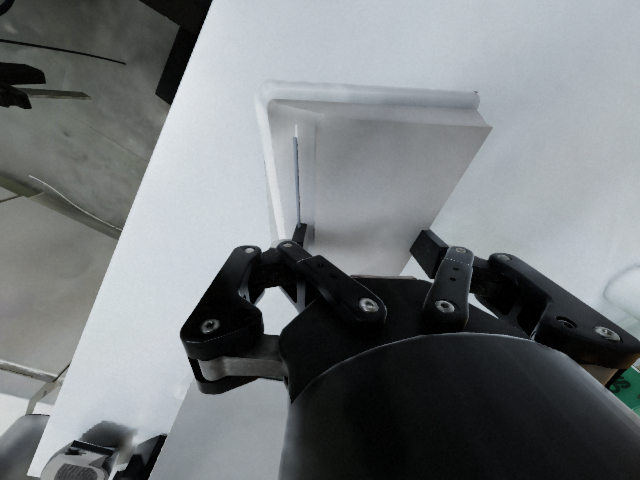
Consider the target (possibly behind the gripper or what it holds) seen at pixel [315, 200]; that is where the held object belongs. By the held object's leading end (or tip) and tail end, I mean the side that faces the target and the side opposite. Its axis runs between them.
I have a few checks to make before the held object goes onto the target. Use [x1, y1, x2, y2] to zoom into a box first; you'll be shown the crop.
[200, 0, 580, 380]
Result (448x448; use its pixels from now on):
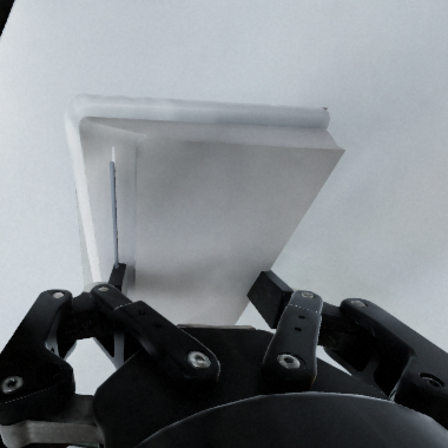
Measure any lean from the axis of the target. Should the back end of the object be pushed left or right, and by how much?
Right, 5.3°
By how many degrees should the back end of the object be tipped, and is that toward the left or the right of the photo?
5.3°, toward the right.
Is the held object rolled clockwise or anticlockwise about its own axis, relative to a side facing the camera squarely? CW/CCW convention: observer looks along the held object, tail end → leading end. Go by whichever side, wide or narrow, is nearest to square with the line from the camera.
clockwise
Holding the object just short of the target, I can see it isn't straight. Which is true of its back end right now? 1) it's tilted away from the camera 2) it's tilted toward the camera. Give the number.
1
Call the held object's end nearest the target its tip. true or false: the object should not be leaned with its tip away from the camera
false
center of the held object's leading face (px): (169, 258)
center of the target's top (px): (135, 236)
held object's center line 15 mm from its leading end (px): (171, 276)
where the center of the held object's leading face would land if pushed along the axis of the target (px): (161, 229)
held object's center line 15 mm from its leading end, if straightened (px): (172, 268)
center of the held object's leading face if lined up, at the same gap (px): (136, 266)
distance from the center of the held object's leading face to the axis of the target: 21.5 mm
